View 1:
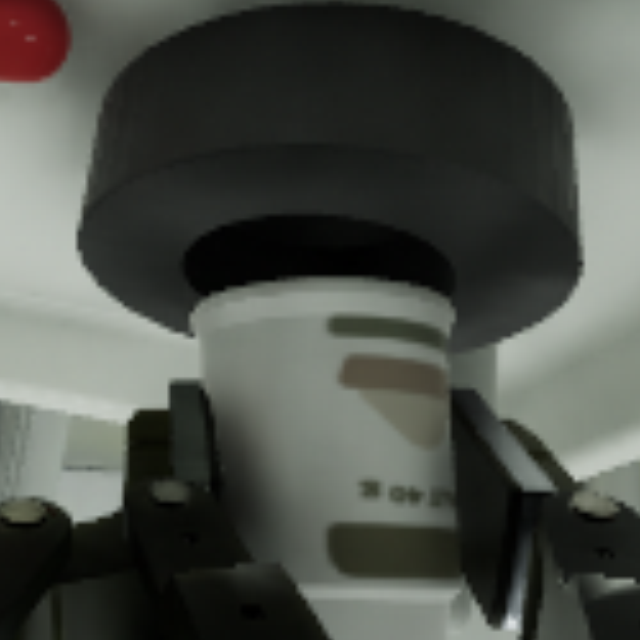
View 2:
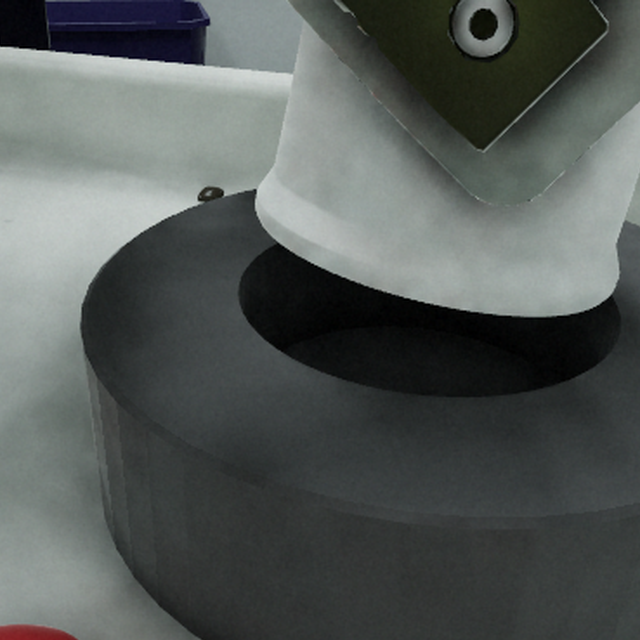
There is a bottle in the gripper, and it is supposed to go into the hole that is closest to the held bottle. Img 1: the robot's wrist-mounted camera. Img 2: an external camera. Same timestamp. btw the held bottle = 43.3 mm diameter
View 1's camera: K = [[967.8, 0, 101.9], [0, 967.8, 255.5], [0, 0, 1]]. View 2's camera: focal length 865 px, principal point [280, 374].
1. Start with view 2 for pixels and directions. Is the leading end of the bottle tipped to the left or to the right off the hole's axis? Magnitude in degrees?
left, 8 degrees

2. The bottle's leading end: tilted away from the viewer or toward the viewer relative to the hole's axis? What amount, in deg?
toward, 7 degrees

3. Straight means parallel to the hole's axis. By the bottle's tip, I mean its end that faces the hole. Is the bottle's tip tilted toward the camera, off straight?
Yes.

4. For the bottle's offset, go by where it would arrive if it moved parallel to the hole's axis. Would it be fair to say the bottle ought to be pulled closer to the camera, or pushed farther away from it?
pulled

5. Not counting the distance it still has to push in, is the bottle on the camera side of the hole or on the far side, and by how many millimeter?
On the far side, 1 mm.
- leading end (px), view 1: [318, 312]
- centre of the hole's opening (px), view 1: [314, 278]
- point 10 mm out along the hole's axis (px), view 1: [310, 332]
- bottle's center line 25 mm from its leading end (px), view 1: [324, 461]
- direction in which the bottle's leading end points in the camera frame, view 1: [0.03, -0.95, 0.30]
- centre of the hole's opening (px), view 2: [425, 292]
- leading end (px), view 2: [430, 242]
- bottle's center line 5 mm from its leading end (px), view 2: [441, 202]
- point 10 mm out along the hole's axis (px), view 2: [434, 216]
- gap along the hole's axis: 6 mm
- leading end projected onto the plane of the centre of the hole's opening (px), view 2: [425, 288]
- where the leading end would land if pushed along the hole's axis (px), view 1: [320, 279]

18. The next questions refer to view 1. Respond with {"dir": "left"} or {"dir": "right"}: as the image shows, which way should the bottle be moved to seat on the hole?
{"dir": "left"}

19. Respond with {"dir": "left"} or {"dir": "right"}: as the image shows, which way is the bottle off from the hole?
{"dir": "right"}
